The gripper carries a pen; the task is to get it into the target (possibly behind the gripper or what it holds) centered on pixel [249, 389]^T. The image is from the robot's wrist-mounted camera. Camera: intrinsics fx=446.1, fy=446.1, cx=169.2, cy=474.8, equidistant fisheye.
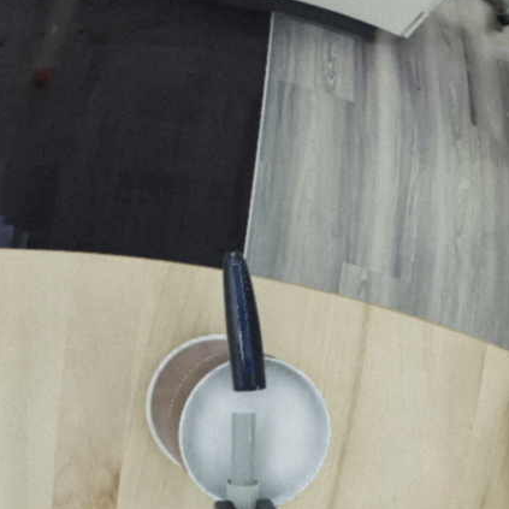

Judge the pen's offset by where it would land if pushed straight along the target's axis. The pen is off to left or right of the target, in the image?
Left
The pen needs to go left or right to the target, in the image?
Right
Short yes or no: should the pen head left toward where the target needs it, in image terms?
No
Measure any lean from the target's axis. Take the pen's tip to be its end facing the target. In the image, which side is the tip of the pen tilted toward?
Right
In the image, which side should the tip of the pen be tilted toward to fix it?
Left
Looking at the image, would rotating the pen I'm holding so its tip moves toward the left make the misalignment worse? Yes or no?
No
